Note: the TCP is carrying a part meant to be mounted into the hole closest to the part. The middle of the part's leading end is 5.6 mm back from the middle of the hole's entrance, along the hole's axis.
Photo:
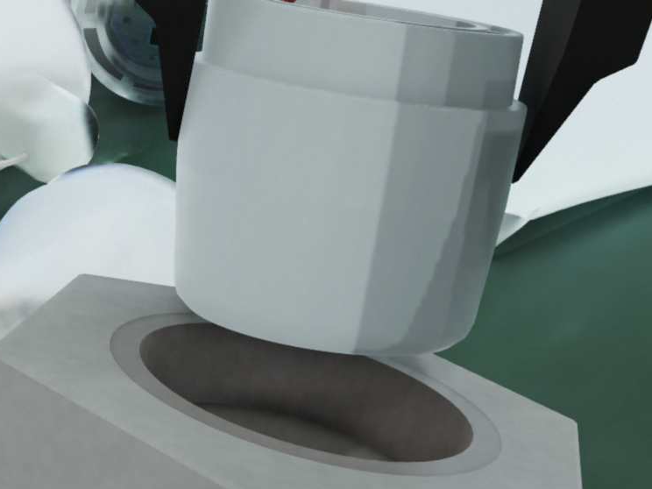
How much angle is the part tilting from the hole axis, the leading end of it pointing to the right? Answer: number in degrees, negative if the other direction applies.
7
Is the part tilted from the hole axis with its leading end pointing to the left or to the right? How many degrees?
right, 7 degrees
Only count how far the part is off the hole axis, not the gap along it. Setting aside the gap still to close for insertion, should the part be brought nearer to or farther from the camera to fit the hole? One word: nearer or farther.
nearer
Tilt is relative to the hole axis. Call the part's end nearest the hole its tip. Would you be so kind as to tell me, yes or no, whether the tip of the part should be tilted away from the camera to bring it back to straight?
Yes
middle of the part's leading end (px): (320, 319)
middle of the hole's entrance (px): (307, 387)
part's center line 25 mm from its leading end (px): (341, 183)
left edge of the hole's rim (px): (141, 340)
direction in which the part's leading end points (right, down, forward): [-0.15, 0.96, 0.24]
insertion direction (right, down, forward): [-0.26, 0.92, 0.28]
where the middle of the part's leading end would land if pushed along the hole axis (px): (312, 348)
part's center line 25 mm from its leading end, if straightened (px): (358, 187)
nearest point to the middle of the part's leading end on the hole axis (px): (316, 356)
